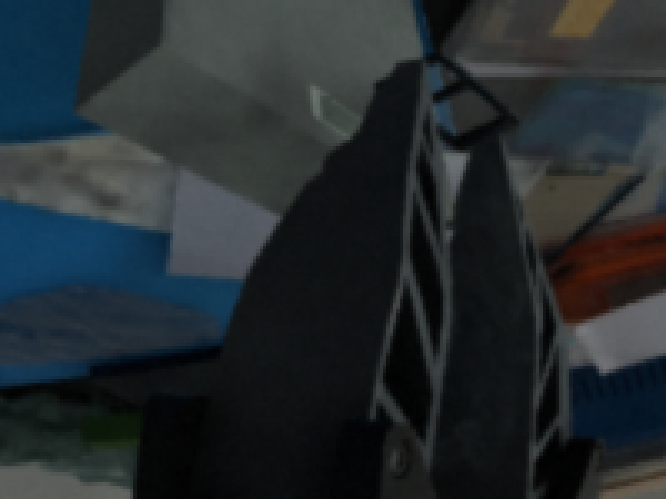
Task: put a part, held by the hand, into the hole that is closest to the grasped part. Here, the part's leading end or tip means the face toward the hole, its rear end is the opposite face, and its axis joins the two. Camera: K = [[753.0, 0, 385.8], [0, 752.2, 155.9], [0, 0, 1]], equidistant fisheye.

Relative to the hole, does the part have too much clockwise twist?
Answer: No.

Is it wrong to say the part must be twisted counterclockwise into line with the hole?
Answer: Yes

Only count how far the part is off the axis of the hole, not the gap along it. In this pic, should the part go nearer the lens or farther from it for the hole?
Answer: Farther

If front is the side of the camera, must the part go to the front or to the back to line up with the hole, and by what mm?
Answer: To the back, 7.5 mm.

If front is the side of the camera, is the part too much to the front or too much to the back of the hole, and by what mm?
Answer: Too much to the front, 7.5 mm.
